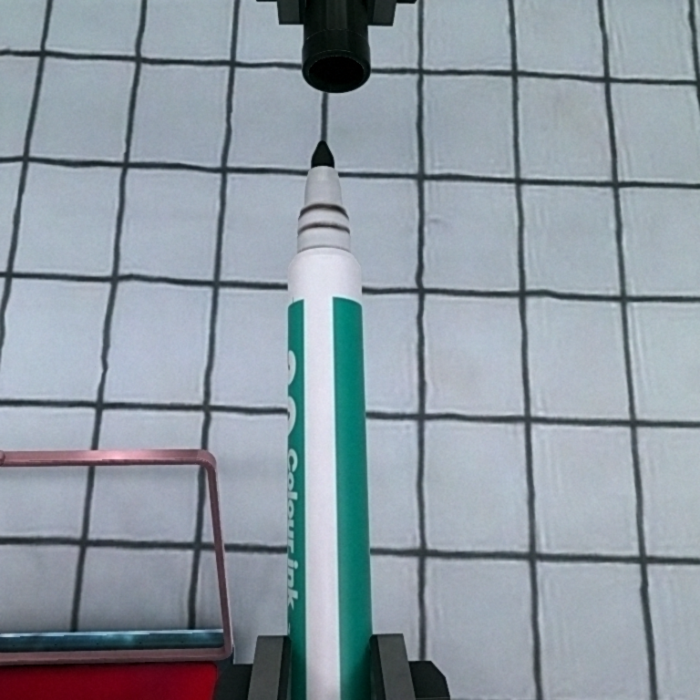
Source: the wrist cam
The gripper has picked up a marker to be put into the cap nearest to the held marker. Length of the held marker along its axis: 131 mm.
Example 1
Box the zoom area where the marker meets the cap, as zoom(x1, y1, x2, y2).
zoom(160, 50, 450, 340)
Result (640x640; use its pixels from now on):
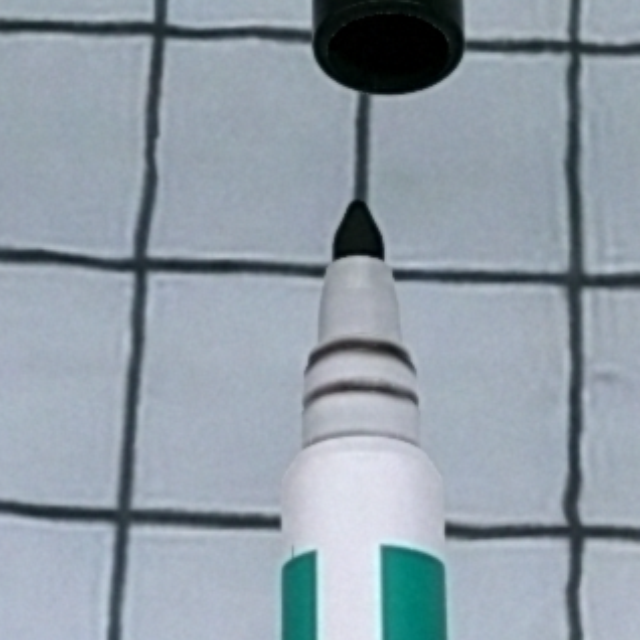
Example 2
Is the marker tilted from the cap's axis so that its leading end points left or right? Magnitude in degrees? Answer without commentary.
0 deg
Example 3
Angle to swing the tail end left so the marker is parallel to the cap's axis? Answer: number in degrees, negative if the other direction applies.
0
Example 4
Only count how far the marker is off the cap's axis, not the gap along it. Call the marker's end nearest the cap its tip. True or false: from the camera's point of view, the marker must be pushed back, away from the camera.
False
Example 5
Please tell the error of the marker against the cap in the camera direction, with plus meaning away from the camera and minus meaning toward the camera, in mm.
+4 mm
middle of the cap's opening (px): (388, 52)
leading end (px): (357, 202)
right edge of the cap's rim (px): (449, 52)
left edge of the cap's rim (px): (327, 53)
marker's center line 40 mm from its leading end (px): (363, 564)
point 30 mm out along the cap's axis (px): (393, 308)
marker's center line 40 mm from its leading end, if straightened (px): (361, 561)
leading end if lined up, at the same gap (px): (391, 183)
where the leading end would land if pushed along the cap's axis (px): (356, 73)
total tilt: 1 deg
